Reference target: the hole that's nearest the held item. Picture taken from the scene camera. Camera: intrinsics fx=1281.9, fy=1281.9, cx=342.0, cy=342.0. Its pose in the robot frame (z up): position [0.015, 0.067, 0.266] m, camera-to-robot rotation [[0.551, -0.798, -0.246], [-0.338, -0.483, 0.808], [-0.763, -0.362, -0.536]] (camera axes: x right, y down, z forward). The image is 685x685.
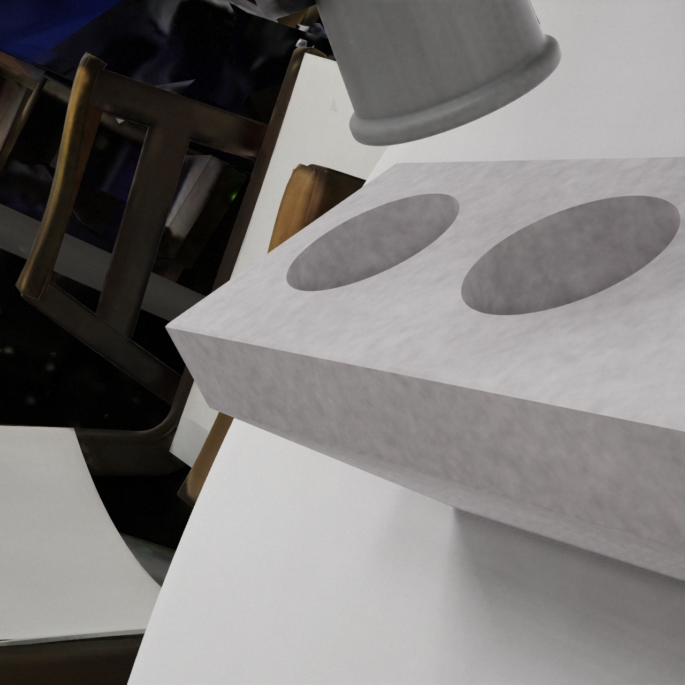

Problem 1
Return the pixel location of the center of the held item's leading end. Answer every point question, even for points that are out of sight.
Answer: [457, 98]

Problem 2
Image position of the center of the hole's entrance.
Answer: [567, 252]

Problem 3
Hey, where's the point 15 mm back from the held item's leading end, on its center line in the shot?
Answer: [430, 29]

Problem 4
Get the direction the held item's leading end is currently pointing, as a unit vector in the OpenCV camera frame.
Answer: [0.39, 0.83, 0.39]

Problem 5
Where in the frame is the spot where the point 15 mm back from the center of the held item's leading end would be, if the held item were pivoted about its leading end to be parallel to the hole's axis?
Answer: [429, 30]

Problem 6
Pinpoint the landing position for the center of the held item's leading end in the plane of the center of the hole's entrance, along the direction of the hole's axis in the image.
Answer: [530, 275]

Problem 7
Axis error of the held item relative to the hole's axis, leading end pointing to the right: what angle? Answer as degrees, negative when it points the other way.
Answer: -0.7

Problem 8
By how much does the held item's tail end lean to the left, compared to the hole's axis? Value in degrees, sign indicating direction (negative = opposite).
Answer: -0.7

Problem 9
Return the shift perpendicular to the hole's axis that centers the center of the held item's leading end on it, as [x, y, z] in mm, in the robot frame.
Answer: [8.1, 1.2, -5.6]

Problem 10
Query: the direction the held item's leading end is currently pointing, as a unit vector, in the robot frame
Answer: [-0.54, -0.22, -0.81]

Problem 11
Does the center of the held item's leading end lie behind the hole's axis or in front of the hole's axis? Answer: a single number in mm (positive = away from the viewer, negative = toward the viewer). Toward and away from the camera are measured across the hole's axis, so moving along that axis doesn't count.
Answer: -4

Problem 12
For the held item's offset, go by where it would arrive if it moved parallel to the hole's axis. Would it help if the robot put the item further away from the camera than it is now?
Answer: Yes

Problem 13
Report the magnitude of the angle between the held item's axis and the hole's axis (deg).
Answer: 0.7 deg
